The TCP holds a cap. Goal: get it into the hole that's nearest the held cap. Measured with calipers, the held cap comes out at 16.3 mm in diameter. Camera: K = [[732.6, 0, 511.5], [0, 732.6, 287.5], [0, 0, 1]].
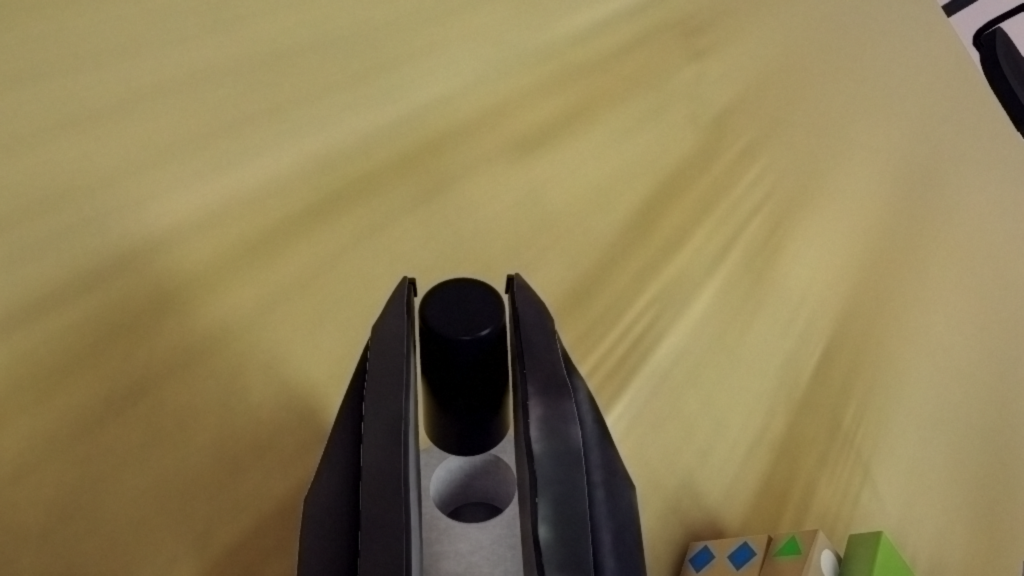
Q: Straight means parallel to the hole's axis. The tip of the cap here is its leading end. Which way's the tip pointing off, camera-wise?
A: Away from the camera.
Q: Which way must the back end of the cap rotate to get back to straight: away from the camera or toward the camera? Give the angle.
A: Away from the camera, 6°
